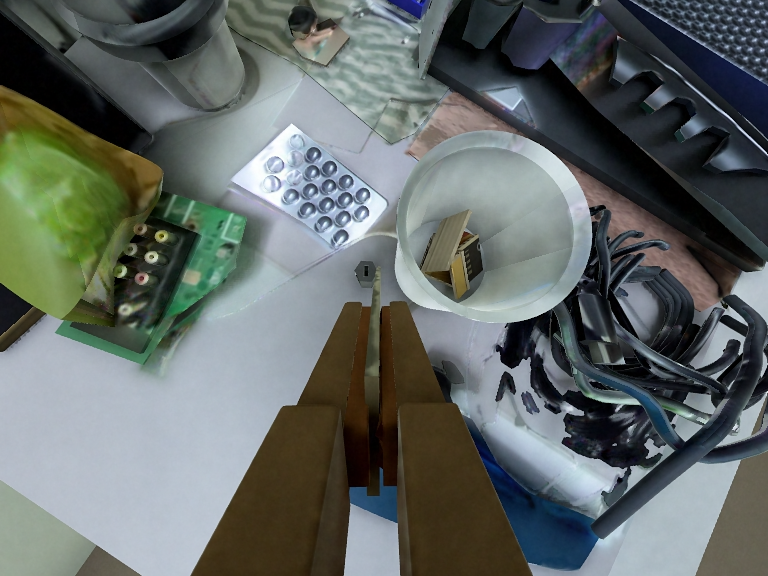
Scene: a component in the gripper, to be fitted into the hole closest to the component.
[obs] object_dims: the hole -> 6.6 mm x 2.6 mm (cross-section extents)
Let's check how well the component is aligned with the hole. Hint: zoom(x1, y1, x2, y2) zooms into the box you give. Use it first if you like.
zoom(320, 220, 420, 320)
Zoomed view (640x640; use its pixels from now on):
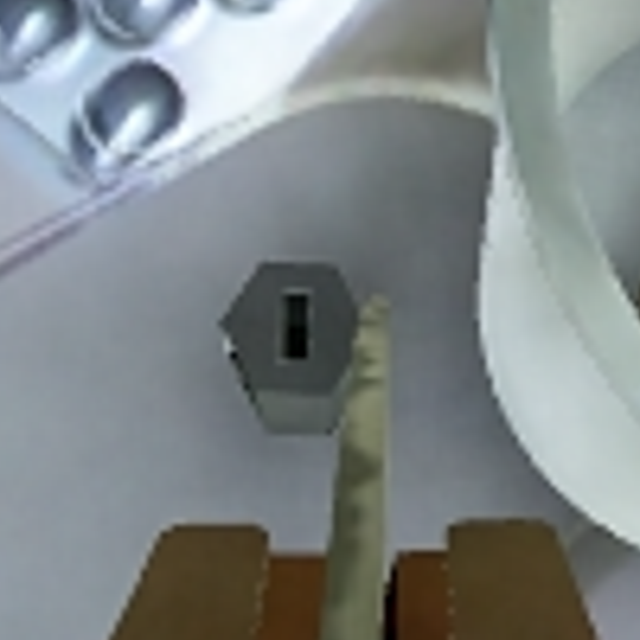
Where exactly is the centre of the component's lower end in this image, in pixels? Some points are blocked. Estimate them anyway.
(377, 303)
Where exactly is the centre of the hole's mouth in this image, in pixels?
(295, 327)
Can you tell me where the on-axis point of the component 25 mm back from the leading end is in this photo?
(374, 375)
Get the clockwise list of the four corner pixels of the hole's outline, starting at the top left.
(283, 293), (310, 295), (306, 361), (280, 359)
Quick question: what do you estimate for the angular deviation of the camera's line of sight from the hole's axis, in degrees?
10 deg
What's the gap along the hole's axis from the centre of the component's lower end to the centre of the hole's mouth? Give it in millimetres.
Can't tell exactly when looking along the axis: roughly 13 to 30 mm. A look from the side would help.
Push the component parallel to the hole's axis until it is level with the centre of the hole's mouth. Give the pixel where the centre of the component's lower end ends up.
(370, 345)
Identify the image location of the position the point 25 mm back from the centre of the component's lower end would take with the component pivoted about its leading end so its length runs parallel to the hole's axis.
(388, 235)
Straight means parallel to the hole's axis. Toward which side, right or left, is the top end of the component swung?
left
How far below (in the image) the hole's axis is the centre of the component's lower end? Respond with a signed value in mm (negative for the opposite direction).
1.8
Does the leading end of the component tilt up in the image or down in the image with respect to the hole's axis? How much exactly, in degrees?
Up, 23 deg
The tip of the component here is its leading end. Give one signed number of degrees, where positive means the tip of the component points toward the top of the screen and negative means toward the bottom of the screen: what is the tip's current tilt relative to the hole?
23
